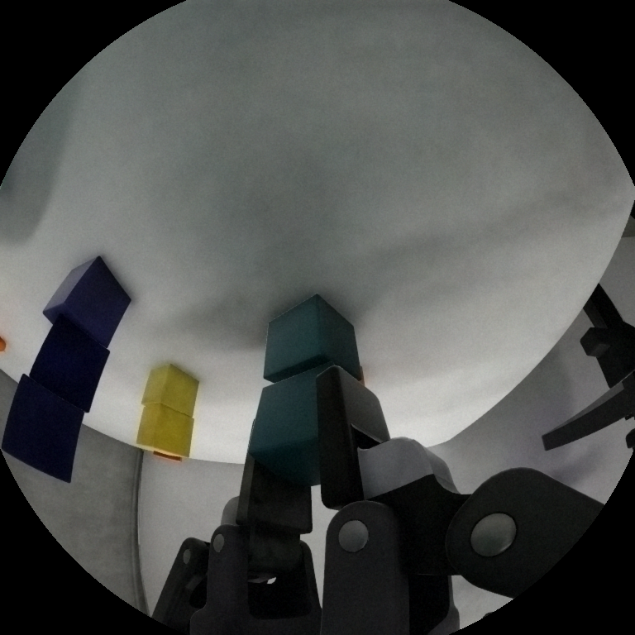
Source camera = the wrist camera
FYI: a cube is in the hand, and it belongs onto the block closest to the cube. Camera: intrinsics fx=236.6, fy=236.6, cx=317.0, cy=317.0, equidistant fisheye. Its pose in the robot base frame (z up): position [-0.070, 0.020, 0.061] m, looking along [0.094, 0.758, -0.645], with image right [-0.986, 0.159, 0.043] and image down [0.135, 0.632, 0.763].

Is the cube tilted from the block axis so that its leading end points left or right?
right
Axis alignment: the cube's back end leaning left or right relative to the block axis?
left
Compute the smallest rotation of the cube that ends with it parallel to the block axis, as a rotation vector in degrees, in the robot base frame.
[-23, 2, 0]
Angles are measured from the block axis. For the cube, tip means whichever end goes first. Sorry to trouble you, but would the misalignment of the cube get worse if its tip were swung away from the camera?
Yes
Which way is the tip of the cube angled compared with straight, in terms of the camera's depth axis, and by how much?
Away from the camera, 23.0°
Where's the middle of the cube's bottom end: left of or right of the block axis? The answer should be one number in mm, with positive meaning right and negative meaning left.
-0.1
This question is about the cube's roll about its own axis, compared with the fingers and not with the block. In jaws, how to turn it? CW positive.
-14.9°
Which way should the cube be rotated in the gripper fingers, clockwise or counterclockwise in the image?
Counterclockwise
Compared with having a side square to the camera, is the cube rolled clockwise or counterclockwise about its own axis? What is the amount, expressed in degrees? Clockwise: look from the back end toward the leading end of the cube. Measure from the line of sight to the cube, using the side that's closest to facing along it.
counterclockwise, 27.8°
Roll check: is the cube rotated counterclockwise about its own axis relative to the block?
no
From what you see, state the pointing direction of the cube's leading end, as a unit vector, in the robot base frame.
[0.03, 0.39, -0.92]
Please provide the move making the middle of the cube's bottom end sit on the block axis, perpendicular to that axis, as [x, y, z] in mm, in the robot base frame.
[0.0, 0.0, 0.0]
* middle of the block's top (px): [313, 380]
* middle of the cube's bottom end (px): [314, 399]
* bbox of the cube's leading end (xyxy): [261, 359, 362, 429]
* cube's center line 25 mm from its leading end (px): [314, 465]
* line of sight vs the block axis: 65.1°
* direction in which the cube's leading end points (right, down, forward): [-0.01, -0.45, 0.89]
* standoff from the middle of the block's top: 7.1 mm
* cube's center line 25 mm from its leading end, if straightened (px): [317, 473]
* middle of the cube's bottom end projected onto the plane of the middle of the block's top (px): [313, 380]
